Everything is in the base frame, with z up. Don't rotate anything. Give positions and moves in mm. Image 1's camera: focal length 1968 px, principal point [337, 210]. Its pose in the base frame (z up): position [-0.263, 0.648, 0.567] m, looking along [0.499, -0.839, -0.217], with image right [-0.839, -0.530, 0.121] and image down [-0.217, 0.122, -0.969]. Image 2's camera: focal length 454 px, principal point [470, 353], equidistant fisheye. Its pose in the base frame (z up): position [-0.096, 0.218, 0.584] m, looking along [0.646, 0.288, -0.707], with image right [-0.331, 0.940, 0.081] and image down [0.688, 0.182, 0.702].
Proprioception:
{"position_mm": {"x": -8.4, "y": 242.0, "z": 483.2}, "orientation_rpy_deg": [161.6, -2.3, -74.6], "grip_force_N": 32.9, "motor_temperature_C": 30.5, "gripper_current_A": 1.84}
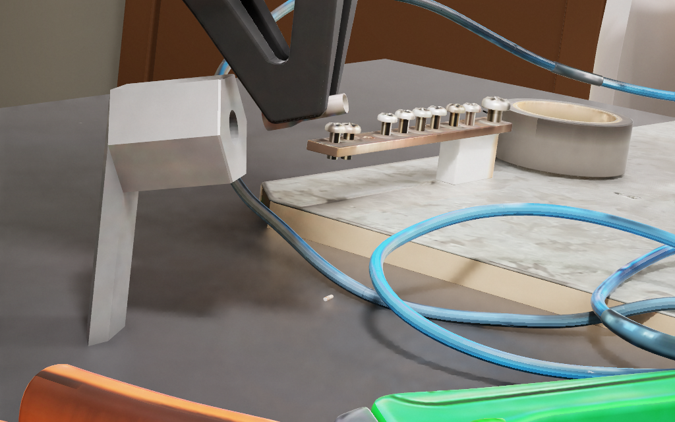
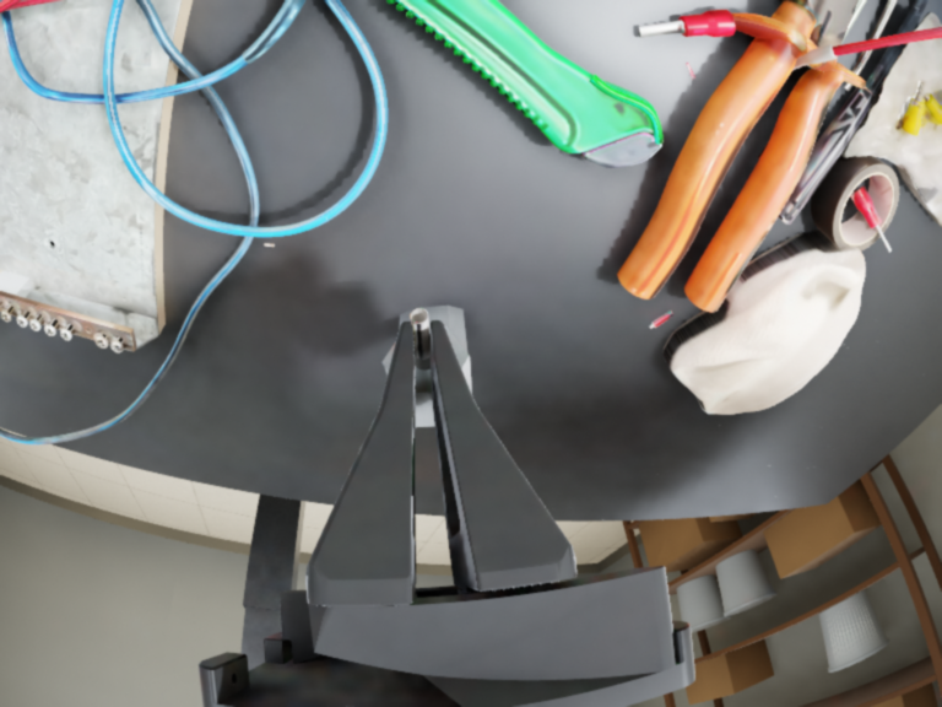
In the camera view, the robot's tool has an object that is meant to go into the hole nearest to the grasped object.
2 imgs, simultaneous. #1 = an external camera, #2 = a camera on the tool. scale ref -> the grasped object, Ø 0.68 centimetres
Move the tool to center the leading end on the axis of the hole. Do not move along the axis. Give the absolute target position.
{"x": -8.8, "y": 241.8, "z": 481.4}

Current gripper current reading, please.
1.84 A

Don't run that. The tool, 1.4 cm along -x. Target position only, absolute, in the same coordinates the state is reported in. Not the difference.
{"x": -22.4, "y": 242.0, "z": 483.2}
